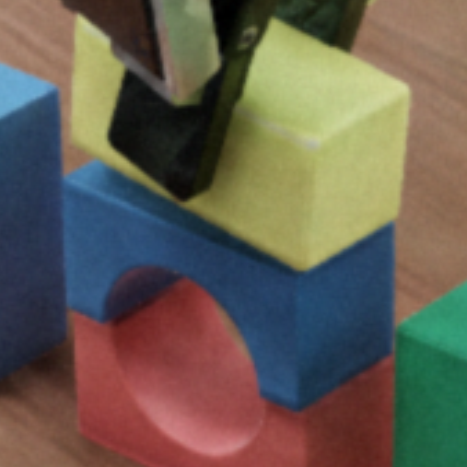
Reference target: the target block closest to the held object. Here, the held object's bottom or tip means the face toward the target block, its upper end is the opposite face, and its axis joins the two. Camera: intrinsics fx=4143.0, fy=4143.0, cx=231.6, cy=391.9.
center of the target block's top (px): (226, 197)
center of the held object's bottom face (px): (232, 181)
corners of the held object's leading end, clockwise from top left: (65, 145), (167, 92), (402, 218), (302, 276)
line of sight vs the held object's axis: 57°
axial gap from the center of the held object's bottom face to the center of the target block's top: 4.1 mm
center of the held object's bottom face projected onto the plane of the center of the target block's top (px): (233, 200)
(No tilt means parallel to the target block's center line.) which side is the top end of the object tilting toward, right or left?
right
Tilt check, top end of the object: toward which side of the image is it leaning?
Right
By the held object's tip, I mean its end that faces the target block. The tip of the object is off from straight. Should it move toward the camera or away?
toward
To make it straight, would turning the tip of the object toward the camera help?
Yes
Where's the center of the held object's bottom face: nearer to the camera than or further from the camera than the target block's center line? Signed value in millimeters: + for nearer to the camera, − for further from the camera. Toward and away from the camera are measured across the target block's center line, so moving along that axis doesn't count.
1.3
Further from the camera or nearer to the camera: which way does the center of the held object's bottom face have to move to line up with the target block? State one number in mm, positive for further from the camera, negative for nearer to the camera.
1.3
